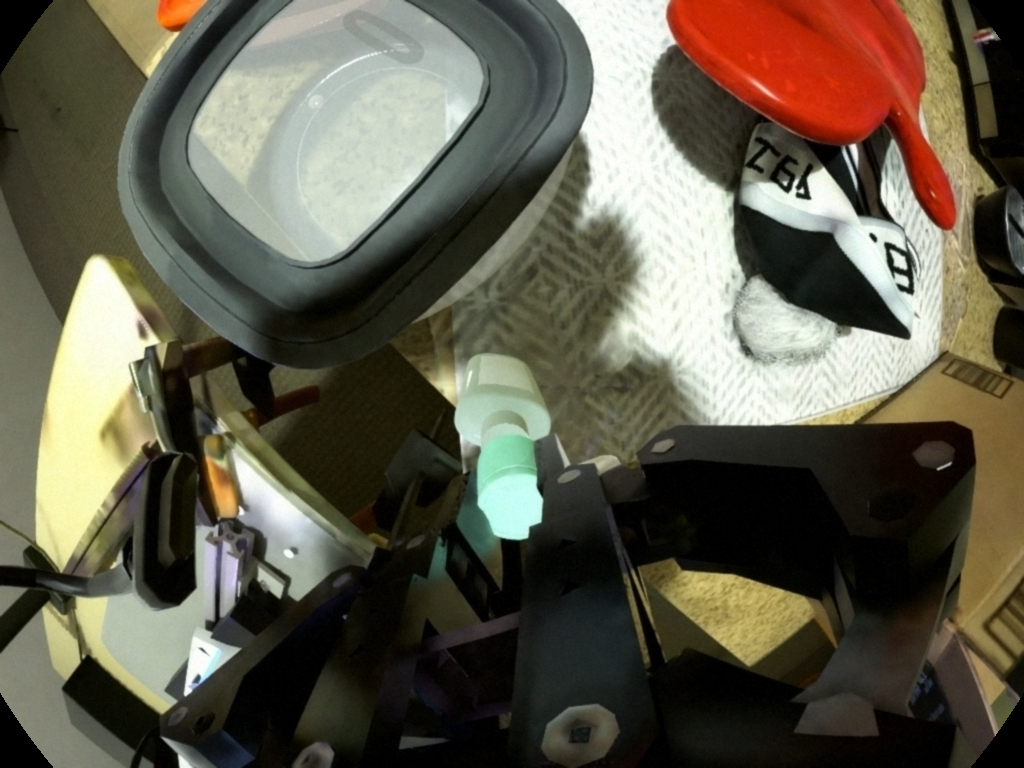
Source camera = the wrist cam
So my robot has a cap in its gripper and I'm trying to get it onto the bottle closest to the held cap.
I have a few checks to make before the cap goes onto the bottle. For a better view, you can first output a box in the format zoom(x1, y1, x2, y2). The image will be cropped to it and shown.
zoom(450, 410, 590, 550)
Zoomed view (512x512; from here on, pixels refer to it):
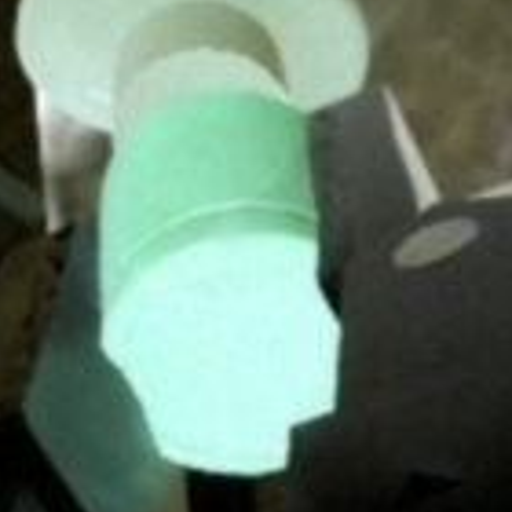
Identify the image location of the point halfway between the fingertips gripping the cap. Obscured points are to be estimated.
[244, 274]
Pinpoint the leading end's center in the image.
[226, 201]
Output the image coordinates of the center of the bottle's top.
[203, 134]
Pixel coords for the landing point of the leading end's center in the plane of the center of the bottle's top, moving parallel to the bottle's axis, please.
[221, 157]
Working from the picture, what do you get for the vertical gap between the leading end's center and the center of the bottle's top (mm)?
9.2 mm
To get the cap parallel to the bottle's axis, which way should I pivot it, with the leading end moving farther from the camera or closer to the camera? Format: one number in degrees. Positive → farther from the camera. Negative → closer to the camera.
1
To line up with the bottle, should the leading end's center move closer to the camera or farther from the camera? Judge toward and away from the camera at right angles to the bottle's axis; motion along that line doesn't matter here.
Closer
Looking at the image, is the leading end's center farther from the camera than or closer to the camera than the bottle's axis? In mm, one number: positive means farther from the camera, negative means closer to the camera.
2.6
